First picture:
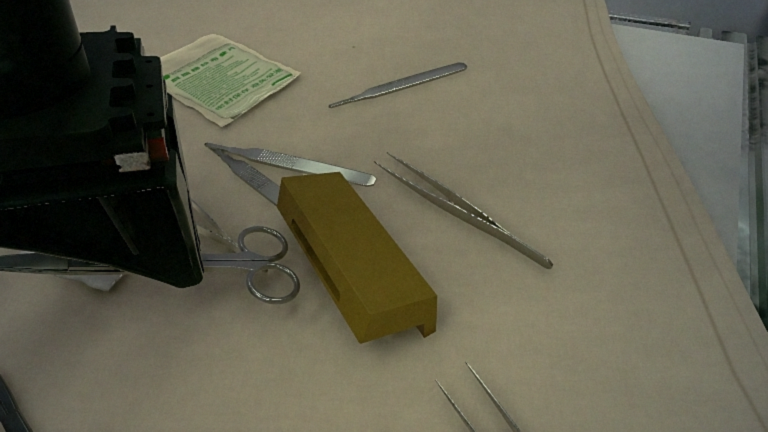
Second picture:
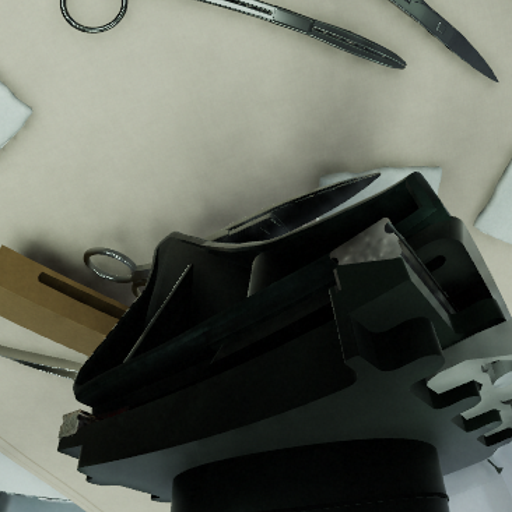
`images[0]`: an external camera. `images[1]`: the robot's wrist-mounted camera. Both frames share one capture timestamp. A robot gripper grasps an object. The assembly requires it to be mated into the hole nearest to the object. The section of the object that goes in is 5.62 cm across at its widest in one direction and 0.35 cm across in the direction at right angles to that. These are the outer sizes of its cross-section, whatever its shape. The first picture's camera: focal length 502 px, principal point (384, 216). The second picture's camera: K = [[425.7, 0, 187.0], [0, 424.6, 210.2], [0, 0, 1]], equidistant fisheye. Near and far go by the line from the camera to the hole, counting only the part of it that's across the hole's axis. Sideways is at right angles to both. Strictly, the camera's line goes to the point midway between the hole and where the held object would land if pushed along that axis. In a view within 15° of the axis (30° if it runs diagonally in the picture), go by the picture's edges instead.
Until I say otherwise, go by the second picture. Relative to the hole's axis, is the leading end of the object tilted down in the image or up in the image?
up
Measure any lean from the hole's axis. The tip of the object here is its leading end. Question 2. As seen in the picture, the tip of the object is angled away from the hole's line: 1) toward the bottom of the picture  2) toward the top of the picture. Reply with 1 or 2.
2
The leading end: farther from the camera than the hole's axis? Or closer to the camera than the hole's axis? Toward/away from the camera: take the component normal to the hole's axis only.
farther
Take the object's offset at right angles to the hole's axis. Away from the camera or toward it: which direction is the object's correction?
Toward the camera.
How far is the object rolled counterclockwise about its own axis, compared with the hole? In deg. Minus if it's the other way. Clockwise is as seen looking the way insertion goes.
0
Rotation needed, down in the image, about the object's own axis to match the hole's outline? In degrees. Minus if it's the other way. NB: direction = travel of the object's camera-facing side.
0
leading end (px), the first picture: (293, 262)
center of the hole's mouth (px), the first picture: (314, 257)
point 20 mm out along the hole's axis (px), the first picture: (277, 264)
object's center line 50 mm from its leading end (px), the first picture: (193, 262)
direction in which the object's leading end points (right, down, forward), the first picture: [0.88, 0.04, 0.48]
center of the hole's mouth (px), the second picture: (92, 301)
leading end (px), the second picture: (120, 286)
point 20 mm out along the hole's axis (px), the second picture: (107, 287)
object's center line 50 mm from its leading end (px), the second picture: (183, 260)
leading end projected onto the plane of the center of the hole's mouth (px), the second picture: (116, 290)
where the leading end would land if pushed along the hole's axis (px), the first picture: (303, 260)
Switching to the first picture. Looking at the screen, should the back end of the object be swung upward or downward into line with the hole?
downward
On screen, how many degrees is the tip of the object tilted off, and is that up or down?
11°, down
